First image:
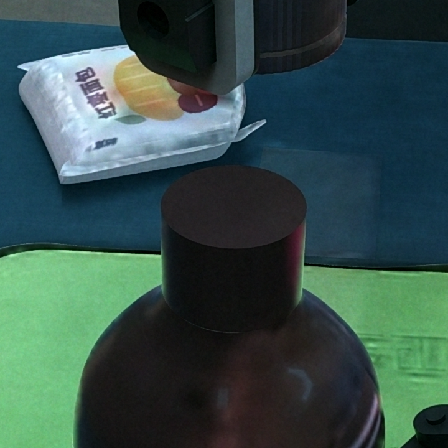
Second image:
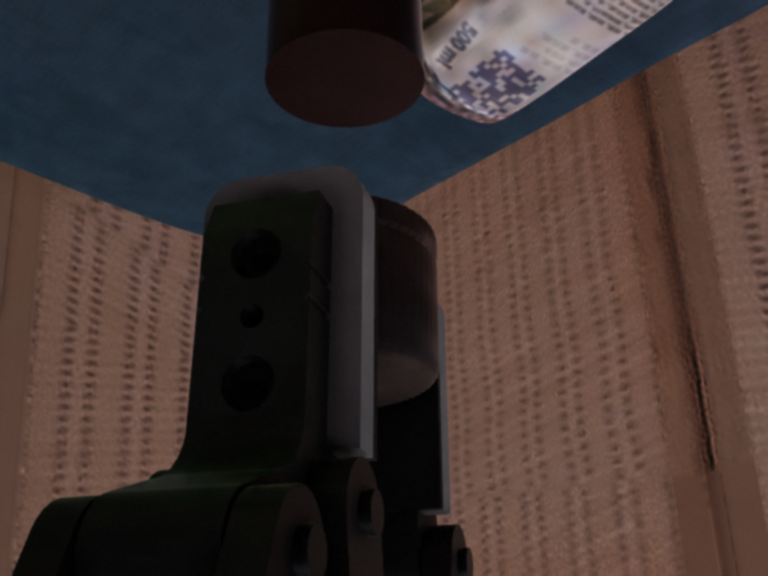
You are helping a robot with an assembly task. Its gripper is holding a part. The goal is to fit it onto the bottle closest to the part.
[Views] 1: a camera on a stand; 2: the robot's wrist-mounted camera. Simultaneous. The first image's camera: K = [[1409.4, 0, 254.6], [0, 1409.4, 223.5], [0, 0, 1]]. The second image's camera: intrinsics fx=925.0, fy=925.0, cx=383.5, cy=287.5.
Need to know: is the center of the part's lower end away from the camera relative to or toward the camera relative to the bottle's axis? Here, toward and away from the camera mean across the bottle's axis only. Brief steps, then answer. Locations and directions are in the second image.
The second image: leading end at (329, 241), bottle at (345, 82)
The first image: leading end at (254, 31), bottle at (233, 204)
Let g be the gap along the axis, d the offset away from the second image's camera, and s the offset to the right in the second image
s ≈ -2.2 mm
In the second image it looks 23.8 mm out along the axis: 0.8 g + 0.6 d = 23.8
In the first image it looks 31.0 mm out along the axis: 0.82 g - 0.32 d - 0.47 s = 31.0
Solving: g = 34.2 mm, d = -6.0 mm
So: toward
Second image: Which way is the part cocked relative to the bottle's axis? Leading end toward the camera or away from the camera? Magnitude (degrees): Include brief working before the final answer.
If it were straight, the part would be seen about 63° from end-on
It's seen about 64° from end-on
Its tail end leans 64 - 63 = 1° away from the camera, so its leading end points toward the camera
So: 1° toward
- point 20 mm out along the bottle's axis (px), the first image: (233, 114)
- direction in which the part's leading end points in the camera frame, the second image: [-0.01, -0.92, 0.40]
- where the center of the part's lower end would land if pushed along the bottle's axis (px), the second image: (332, 61)
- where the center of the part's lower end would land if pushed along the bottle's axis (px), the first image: (252, 189)
